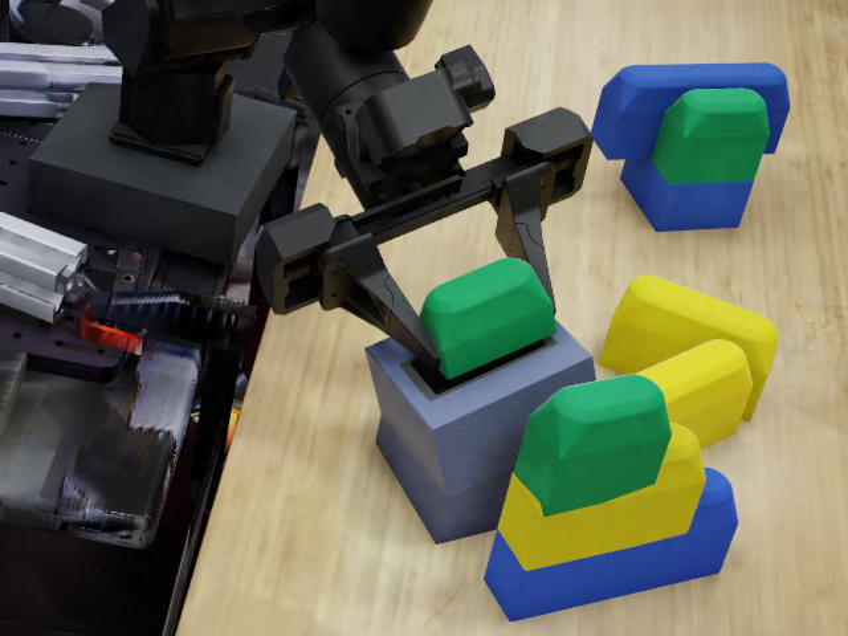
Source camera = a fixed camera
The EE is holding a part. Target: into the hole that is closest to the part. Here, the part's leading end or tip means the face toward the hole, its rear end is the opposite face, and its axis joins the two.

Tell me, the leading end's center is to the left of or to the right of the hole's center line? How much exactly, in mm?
right, 7 mm
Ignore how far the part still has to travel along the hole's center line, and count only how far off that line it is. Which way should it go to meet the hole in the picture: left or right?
Left
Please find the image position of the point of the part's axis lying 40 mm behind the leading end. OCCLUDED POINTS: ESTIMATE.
[477, 279]
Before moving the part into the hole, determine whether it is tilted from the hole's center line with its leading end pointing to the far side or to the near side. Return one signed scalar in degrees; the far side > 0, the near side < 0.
-1.3
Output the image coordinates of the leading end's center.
[489, 341]
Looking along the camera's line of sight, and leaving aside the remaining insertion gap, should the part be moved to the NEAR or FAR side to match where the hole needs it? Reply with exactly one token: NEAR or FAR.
NEAR
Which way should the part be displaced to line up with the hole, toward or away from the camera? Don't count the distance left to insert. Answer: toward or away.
toward
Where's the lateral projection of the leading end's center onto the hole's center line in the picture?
[476, 348]
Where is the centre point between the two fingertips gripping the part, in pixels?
[499, 339]
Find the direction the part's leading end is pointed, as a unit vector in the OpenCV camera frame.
[0.18, 0.80, 0.58]
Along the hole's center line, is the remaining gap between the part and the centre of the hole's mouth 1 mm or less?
no
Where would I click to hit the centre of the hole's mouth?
[477, 353]
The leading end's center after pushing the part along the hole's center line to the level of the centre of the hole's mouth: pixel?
[490, 346]
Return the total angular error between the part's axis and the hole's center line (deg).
1.3 deg
